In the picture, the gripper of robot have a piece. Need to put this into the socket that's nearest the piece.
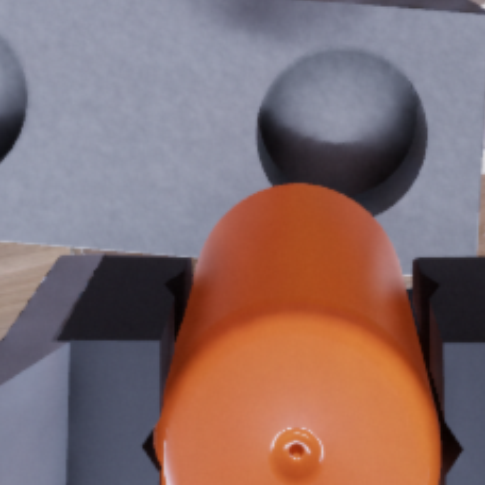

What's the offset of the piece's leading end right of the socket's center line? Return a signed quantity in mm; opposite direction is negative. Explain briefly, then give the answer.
Leading end at [298, 291], socket at [341, 133]
Gap along the axis ≈ 34.5 mm
Pushed straight in, it lands at [296, 175]
Its miss has a component of 49.6 px left
Scale that way ≈ 5.58 px/mm
Offset = 49.6 / 5.58 = 8.9 mm
Answer: -8.9
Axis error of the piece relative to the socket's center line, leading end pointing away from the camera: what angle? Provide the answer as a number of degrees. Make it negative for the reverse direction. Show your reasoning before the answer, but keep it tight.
If it were straight, the piece would be seen about 30° from end-on
It's seen about 31° from end-on
Its tail end leans 31 - 30 = 1° farther from the camera, so its leading end points closer to the camera
Answer: -1
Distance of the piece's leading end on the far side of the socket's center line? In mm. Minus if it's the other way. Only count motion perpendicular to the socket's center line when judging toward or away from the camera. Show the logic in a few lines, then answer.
Leading end at [298, 291], socket at [341, 133]
Gap along the axis ≈ 34.5 mm
Pushed straight in, it lands at [296, 175]
Its miss has a component of 36.2 px farther from the camera
Scale that way ≈ 5.78 px/mm
Offset = 36.2 / 5.78 = 6.3 mm
Answer: 6.3
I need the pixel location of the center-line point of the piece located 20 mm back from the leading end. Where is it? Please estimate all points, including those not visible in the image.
[296, 420]
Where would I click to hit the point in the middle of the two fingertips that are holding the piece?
[302, 313]
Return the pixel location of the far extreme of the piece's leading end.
[309, 401]
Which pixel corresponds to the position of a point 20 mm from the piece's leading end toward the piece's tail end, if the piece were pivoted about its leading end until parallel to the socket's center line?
[300, 416]
